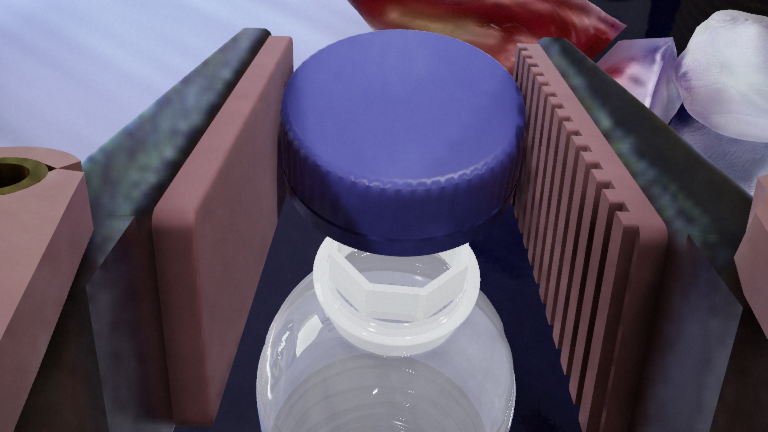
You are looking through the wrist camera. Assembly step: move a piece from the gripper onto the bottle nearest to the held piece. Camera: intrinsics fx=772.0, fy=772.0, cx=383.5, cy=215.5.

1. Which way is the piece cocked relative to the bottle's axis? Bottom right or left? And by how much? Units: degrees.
right, 1°
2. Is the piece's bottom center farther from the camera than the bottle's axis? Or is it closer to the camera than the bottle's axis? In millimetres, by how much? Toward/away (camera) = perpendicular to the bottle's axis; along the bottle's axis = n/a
closer, 13 mm
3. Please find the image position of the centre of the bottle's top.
(400,236)
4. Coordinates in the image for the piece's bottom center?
(400,165)
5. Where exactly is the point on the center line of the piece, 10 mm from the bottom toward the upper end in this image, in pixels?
(403,109)
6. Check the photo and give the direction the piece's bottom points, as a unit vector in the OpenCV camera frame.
[-0.02, 0.66, 0.75]
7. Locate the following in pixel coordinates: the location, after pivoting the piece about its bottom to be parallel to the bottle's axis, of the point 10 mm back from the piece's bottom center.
(405,109)
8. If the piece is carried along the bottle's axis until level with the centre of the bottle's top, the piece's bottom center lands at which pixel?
(388,298)
